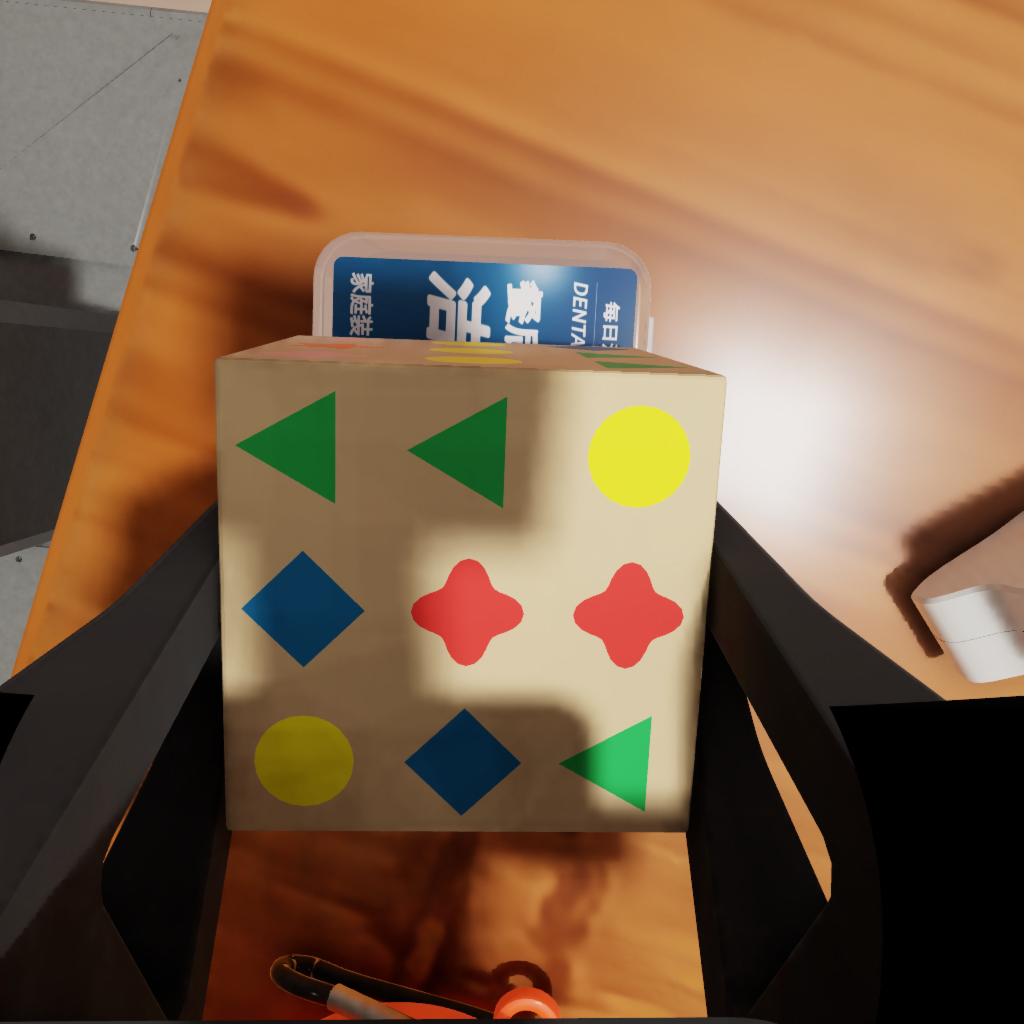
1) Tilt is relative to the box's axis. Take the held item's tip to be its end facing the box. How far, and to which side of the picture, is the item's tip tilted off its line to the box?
6° to the left

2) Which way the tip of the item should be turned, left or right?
It should be turned to the right.

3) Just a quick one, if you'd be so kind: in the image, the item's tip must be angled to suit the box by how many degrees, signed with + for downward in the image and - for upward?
+5°

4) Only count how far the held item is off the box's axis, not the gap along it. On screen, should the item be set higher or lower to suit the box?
higher

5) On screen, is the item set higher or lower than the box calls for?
lower

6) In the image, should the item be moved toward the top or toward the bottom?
Top
